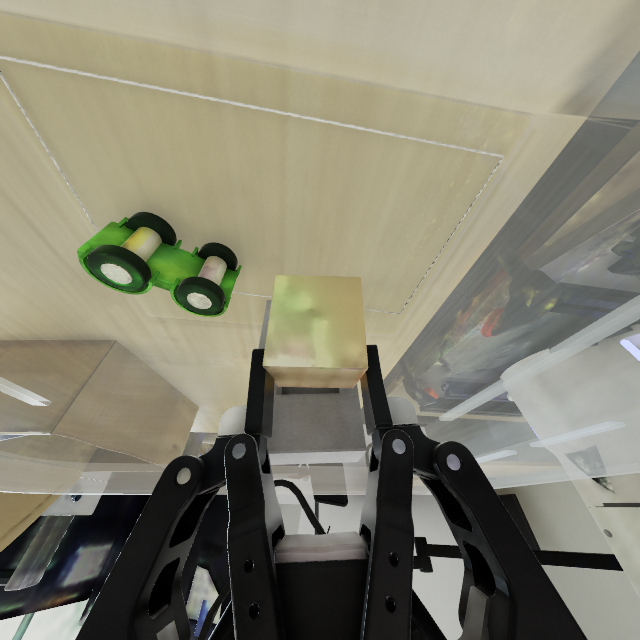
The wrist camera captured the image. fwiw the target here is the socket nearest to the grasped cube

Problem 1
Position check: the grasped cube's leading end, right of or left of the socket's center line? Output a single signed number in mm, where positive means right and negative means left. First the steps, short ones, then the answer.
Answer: Leading end at (316, 348), socket at (309, 361)
Gap along the axis ≈ 27.5 mm
Pushed straight in, it lands at (316, 368)
Its miss has a component of 6.7 px right
Scale that way ≈ 1.28 px/mm
Offset = 6.7 / 1.28 = 5.2 mm
Answer: 5.2
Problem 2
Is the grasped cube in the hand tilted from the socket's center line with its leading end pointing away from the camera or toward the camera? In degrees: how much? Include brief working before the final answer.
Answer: Leading end at (316, 348)
30 mm back along its center line: (316, 330)
If it were straight, that would be at (316, 320)
The difference has a component of 9.2 px toward the camera
At about 1.36 px/mm, that's 9.2 / 1.36 = 6.8 mm
Its back end leans asin(6.8 / 30) = 13° that way, so its leading end points away from the camera
Answer: away, 13 degrees
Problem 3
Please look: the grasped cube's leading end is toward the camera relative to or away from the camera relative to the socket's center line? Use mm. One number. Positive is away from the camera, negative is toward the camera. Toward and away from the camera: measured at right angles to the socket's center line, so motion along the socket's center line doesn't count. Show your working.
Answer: Leading end at (316, 348), socket at (309, 361)
Gap along the axis ≈ 27.5 mm
Pushed straight in, it lands at (316, 368)
Its miss has a component of 7.3 px toward the camera
Scale that way ≈ 1.14 px/mm
Offset = 7.3 / 1.14 = 6.4 mm
Answer: -6.4
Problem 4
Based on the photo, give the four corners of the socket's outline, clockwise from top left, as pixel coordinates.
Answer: (281, 335), (337, 334), (343, 393), (275, 394)
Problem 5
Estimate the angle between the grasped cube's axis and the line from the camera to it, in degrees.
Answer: 20 degrees
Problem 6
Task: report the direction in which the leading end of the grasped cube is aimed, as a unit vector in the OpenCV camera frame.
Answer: [-0.01, 0.46, 0.89]
